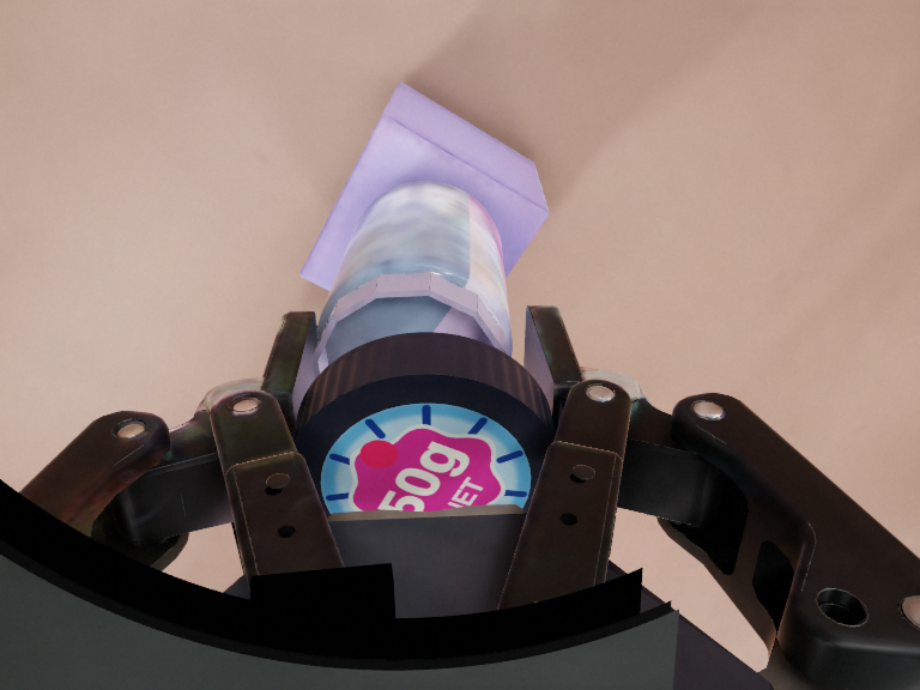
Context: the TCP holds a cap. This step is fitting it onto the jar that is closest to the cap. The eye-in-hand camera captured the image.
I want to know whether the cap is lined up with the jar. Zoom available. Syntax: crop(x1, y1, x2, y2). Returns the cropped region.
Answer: crop(220, 240, 630, 650)
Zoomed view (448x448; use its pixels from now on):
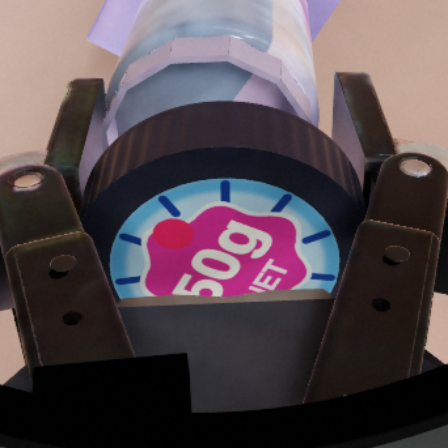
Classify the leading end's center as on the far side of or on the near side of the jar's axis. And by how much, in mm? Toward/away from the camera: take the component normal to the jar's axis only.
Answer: 0.7 mm to the near side
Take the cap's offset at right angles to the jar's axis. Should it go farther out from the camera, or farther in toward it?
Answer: Farther out from the camera, 0.7 mm.
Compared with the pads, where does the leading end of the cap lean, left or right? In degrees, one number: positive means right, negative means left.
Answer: +1
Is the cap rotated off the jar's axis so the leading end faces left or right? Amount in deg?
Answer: 4° left
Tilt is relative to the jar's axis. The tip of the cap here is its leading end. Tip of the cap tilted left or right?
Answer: Left
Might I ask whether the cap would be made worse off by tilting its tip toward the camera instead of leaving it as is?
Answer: Yes
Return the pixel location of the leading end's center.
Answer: (224, 217)
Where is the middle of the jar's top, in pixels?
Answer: (208, 150)
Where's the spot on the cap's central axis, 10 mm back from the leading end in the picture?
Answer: (224, 254)
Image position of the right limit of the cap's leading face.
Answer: (361, 225)
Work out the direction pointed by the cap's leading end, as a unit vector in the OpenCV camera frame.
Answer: [-0.04, -0.55, 0.83]
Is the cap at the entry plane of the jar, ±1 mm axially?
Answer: No
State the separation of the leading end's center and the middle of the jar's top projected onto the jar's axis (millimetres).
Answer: 23.7
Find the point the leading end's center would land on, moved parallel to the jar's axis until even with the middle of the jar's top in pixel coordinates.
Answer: (229, 150)
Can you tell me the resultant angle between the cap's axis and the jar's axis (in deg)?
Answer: 5
